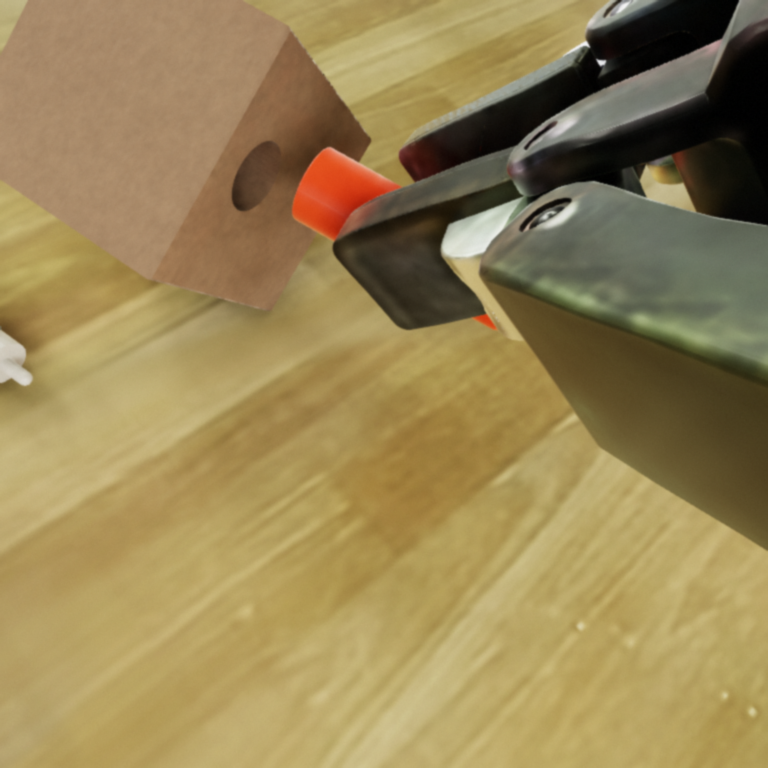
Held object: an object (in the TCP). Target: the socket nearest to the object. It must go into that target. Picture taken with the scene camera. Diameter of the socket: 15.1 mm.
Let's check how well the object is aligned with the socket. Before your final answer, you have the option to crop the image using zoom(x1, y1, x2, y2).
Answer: zoom(140, 0, 370, 230)
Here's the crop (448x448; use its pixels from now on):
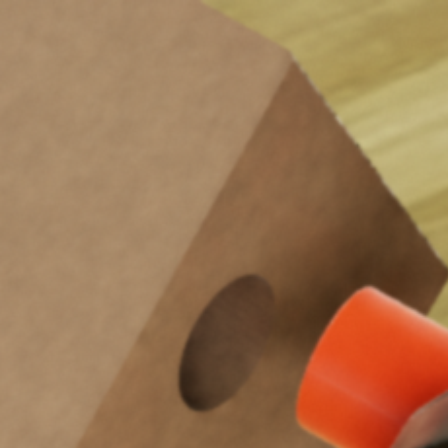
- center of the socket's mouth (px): x=228, y=344
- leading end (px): x=336, y=357
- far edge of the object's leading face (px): x=353, y=370
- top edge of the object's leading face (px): x=372, y=287
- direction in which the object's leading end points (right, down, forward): [-0.86, -0.50, 0.06]
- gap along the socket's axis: 1.45 cm
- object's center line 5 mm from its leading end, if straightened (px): x=378, y=383
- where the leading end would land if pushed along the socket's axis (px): x=215, y=285
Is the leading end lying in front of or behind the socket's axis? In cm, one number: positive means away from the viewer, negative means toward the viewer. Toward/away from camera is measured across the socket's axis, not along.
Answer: -0.76
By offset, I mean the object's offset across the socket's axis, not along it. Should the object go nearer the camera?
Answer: No
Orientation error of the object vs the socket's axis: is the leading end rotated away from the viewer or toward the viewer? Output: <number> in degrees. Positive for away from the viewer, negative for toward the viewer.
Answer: -8
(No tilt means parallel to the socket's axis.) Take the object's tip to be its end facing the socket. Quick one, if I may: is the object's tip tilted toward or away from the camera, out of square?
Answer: Toward
